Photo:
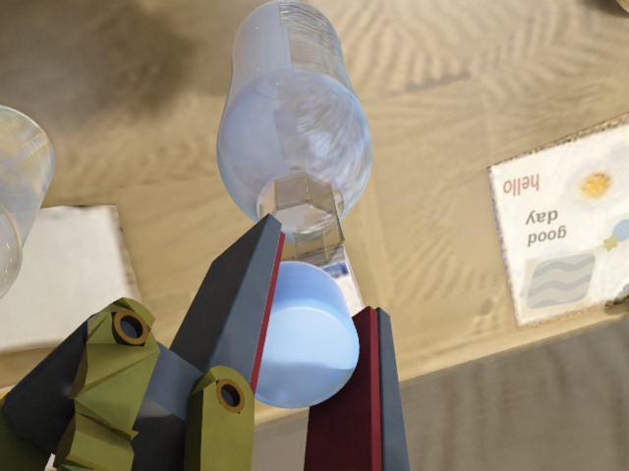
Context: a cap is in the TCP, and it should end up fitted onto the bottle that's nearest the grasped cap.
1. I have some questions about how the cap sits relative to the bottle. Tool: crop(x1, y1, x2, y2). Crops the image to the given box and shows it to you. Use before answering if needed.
crop(140, 140, 470, 470)
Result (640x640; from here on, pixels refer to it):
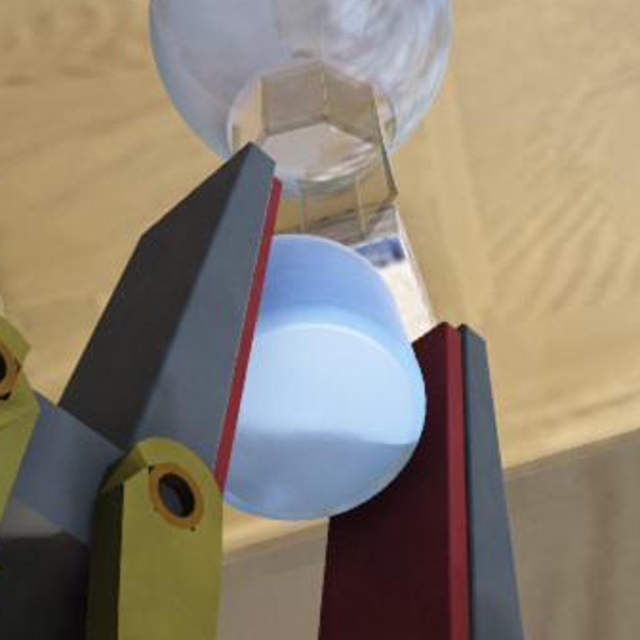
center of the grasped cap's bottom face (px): [286, 335]
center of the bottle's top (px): [315, 187]
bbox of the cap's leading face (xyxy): [171, 231, 398, 434]
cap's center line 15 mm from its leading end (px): [298, 391]
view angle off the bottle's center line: 32°
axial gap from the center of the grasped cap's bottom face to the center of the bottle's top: 30 mm
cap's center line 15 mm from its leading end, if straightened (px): [289, 409]
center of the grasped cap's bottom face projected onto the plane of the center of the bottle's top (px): [281, 217]
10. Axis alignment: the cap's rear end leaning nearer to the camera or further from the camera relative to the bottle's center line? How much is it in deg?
nearer, 10°
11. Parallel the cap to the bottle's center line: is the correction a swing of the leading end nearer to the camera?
yes
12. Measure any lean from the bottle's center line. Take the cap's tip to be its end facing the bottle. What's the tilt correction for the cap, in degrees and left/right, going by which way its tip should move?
5° right
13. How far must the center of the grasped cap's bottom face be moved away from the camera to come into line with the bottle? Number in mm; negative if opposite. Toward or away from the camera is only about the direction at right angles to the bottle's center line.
-5
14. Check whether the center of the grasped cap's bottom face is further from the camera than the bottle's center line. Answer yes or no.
yes
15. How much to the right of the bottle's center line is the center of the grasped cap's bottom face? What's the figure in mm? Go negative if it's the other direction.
-6
